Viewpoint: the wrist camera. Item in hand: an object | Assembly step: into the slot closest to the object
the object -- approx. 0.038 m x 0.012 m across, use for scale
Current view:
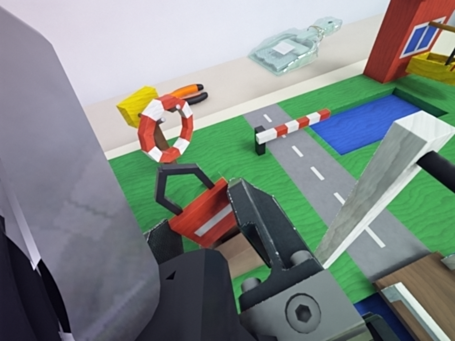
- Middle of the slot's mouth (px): (231, 228)
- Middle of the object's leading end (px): (224, 223)
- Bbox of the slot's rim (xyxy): [207, 206, 258, 250]
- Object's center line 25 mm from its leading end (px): (206, 208)
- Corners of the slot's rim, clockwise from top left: (207, 233), (250, 206), (258, 222), (212, 250)
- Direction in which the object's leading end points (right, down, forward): [0.40, 0.55, 0.73]
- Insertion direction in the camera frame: [0.45, 0.48, 0.75]
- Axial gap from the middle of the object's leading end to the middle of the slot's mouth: 13 mm
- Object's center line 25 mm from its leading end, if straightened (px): (204, 211)
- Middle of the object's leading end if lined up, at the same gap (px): (223, 223)
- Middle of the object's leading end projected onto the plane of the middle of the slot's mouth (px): (232, 228)
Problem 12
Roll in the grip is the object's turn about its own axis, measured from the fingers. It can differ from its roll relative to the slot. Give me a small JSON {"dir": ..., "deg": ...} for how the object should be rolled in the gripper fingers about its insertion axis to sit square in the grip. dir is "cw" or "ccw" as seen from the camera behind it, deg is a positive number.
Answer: {"dir": "cw", "deg": 12.5}
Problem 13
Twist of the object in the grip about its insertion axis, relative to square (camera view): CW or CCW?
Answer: CCW
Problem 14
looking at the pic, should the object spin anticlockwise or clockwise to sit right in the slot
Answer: clockwise
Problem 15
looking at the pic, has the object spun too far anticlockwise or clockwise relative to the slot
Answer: anticlockwise
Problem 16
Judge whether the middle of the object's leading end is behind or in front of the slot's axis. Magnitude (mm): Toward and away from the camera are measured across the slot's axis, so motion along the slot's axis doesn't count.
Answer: In front, 1 mm
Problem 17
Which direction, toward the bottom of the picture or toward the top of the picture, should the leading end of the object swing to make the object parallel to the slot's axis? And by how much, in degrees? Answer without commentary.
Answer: Up, 5.1°
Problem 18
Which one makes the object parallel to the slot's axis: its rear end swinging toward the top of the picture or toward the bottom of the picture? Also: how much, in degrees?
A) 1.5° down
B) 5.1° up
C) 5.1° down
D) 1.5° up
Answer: C
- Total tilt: 5.1°
